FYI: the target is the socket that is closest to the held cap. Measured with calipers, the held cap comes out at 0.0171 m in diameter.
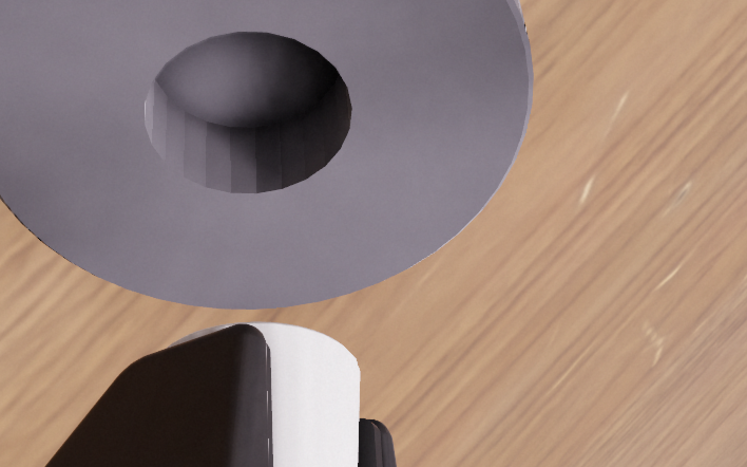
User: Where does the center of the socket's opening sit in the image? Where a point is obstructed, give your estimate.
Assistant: (248, 116)

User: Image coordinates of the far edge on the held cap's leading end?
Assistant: (256, 419)

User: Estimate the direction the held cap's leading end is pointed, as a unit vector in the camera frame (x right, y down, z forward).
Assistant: [-0.01, -0.84, 0.54]

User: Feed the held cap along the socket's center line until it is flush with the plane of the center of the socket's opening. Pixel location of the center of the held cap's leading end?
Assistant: (249, 129)

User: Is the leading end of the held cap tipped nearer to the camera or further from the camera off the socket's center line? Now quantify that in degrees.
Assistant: Nearer, 13°

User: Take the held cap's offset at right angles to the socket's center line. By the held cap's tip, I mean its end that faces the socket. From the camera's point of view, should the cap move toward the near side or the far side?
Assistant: Toward the near side.

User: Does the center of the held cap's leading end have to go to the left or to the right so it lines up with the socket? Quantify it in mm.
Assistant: 0 mm

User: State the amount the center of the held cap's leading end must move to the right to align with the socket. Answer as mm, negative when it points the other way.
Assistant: 0

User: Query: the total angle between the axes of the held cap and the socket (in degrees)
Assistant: 13°
